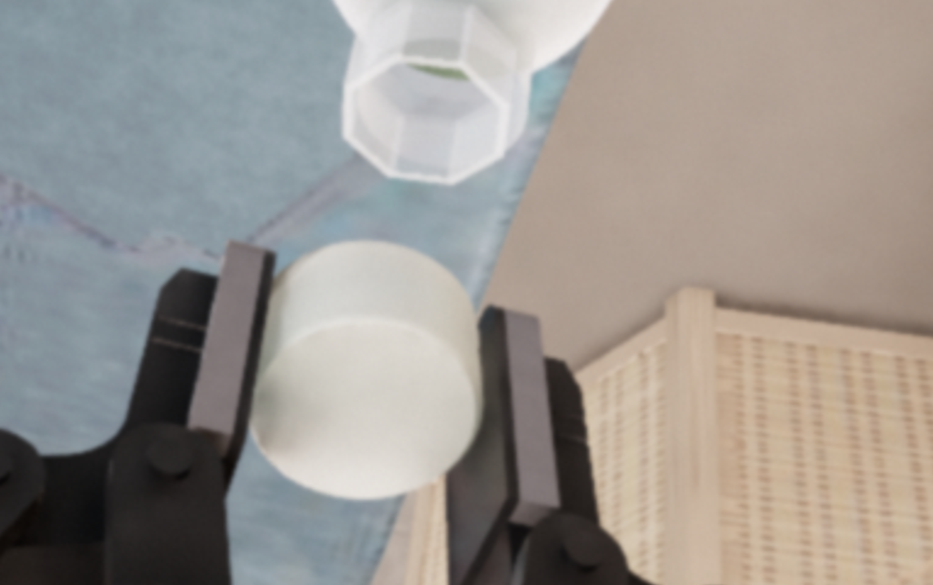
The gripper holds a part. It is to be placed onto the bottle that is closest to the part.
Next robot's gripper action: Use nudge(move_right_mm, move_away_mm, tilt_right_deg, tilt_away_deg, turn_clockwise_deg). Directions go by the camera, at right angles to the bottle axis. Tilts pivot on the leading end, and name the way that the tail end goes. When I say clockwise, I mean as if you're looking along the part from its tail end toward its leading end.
nudge(3.1, -13.3, -6, 17, 0)
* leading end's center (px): (364,338)
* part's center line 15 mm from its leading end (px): (364,404)
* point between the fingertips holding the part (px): (363,354)
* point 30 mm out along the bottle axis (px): (399,273)
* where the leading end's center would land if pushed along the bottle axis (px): (393,181)
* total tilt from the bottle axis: 18 degrees
